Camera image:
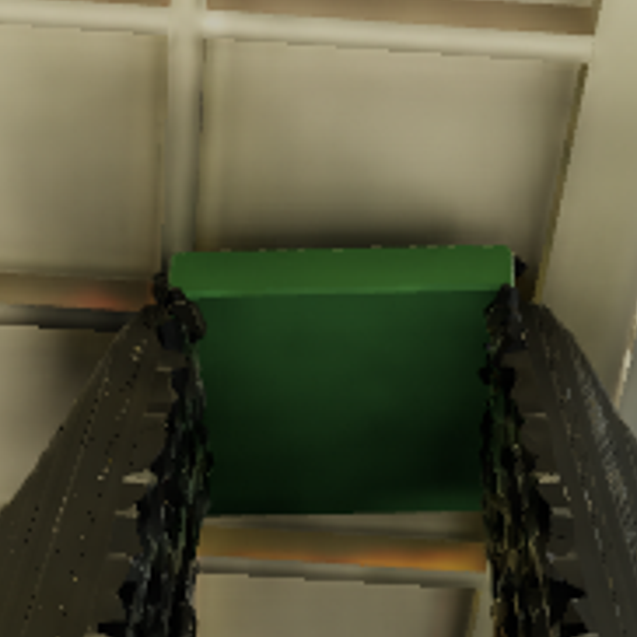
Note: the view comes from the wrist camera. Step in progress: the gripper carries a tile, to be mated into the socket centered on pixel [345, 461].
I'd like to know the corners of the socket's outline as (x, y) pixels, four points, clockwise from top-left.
(186, 333), (530, 357), (487, 575), (178, 554)
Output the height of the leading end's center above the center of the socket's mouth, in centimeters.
0.14 cm
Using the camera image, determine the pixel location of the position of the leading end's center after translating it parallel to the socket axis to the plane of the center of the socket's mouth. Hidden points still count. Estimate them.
(346, 353)
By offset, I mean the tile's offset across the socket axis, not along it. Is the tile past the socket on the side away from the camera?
No
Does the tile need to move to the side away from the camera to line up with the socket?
Yes
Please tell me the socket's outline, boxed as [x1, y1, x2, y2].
[178, 333, 530, 575]
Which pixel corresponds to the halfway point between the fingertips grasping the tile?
(345, 345)
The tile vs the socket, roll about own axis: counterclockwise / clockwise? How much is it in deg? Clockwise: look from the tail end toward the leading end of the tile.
Counterclockwise, 6°
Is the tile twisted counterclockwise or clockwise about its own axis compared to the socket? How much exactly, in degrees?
Counterclockwise, 6°
